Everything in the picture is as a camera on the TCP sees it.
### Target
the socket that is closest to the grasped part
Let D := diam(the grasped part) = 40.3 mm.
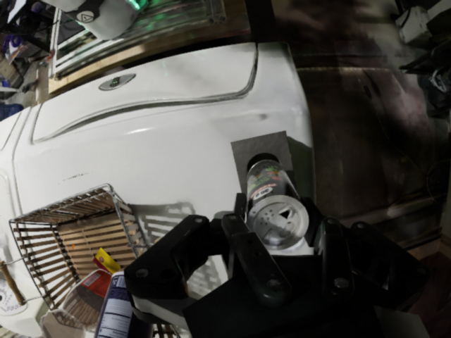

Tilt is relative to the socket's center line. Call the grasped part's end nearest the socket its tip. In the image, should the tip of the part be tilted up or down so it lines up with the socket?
down

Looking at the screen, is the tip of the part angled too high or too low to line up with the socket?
Too high

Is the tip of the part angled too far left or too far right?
Too far left

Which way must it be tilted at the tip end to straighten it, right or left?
right

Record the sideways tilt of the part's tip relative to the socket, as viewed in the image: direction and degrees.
Left, 2.1°

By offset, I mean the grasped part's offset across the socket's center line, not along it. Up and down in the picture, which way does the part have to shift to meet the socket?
Up
